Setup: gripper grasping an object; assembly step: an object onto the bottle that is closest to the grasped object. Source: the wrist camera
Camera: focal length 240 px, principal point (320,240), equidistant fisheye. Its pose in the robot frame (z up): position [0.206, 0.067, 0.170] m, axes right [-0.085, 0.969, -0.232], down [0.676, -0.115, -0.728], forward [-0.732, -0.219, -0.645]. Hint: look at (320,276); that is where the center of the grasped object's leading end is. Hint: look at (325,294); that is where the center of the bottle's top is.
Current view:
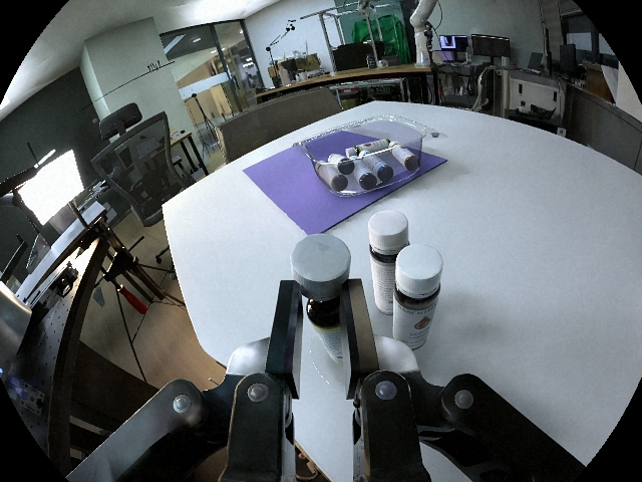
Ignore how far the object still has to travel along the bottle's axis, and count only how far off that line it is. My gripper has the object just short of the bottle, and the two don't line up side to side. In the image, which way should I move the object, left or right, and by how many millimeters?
Left, 0.9 mm
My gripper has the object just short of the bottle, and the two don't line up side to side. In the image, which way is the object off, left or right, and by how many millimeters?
Right, 0.9 mm
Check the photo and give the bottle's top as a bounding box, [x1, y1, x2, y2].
[308, 280, 342, 309]
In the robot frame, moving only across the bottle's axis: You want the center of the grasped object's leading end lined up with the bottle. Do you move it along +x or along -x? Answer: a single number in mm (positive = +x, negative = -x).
-3.0
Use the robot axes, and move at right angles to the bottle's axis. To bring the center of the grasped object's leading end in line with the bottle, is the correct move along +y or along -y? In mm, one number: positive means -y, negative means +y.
2.1
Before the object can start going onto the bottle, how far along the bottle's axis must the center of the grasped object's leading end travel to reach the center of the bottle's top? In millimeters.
16.5 mm
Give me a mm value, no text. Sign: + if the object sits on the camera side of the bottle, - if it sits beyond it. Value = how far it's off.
3.6
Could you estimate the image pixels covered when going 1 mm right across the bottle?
2.2
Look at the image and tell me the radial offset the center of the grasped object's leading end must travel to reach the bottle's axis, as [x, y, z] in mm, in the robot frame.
[-3.0, -2.1, 0.0]
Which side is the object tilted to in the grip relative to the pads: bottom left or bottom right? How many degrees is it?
left, 1°
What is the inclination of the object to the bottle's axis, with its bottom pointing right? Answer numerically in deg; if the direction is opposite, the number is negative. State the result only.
-10
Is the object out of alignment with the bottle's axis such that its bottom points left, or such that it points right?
left
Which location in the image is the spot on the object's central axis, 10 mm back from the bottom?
(320,261)
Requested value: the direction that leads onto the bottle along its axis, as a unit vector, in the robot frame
[0.00, 0.00, -1.00]
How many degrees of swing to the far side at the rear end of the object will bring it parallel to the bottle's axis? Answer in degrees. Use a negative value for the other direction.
12
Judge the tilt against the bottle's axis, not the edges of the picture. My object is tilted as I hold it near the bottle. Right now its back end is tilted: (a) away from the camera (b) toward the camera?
b
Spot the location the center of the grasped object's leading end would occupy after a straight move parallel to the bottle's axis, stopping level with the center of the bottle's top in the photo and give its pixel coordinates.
(329,299)
